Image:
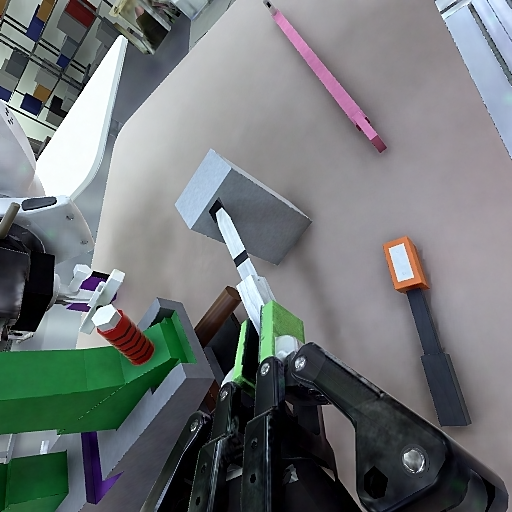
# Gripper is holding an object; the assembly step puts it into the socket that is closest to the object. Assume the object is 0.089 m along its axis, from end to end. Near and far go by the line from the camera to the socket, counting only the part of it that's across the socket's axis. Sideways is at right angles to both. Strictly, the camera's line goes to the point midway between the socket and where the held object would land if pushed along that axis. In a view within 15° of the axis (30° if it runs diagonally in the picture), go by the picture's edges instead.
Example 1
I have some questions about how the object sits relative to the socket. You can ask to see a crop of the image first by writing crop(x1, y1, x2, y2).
crop(150, 170, 280, 300)
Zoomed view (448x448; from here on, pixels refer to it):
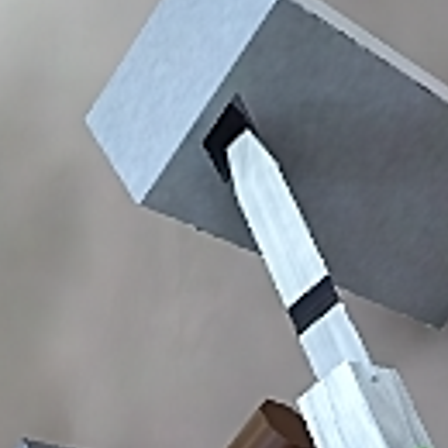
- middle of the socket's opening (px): (231,139)
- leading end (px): (239,145)
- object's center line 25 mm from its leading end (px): (285,246)
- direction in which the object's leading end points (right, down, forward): [-0.39, -0.79, 0.47]
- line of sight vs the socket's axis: 37°
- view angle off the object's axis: 52°
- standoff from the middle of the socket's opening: 3.4 mm
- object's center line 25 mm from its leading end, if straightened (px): (294,213)
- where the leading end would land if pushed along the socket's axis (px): (233,137)
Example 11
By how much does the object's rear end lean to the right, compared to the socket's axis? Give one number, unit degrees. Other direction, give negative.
-11
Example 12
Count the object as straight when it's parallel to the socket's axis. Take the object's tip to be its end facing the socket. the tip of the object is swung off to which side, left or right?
right
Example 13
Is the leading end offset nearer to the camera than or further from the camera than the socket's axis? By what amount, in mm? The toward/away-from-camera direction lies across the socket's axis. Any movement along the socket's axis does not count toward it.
nearer, 0.1 mm
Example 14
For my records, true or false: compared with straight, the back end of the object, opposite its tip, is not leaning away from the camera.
False
